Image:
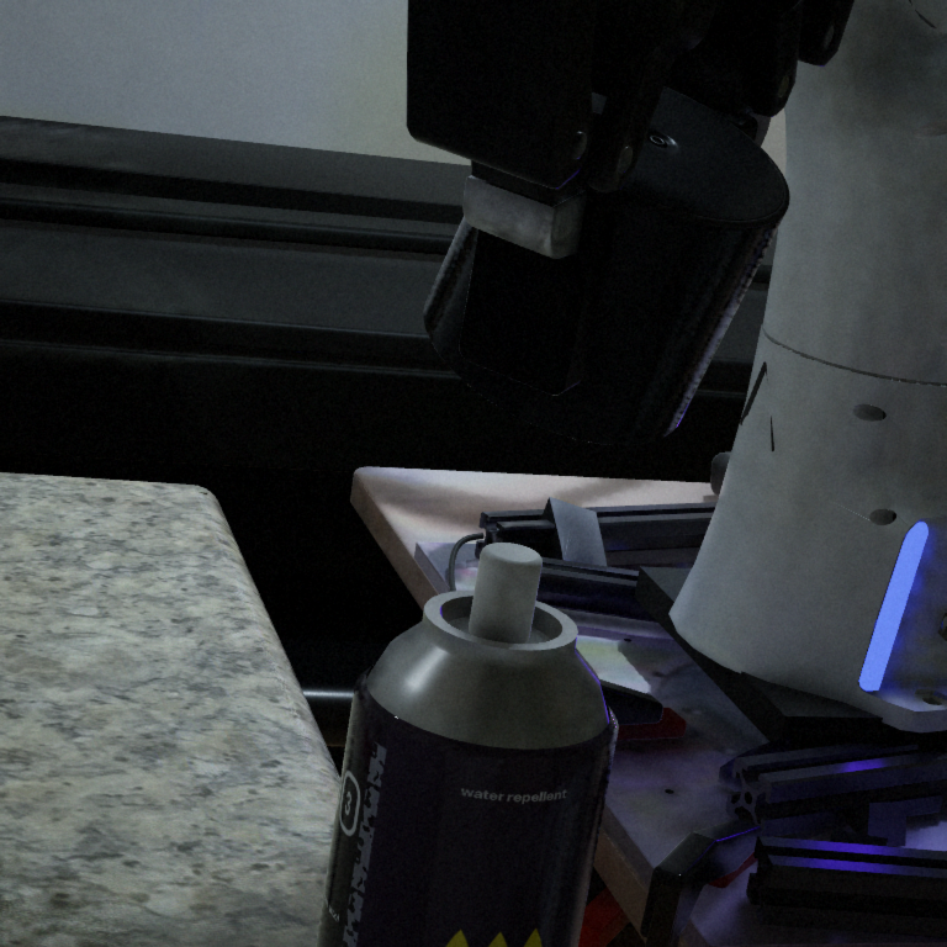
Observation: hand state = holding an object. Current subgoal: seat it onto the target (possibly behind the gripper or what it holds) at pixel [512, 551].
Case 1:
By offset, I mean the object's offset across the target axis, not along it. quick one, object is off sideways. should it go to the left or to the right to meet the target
to the left

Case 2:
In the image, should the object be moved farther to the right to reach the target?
No

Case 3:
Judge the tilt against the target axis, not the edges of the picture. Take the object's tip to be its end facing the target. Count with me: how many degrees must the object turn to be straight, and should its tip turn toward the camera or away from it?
15.2 degrees, toward the camera.

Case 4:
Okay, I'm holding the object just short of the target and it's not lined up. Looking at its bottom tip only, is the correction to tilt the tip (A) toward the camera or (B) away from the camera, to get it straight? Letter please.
A

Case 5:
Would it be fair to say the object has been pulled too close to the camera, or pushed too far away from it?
pulled

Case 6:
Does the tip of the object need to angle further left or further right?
Further right
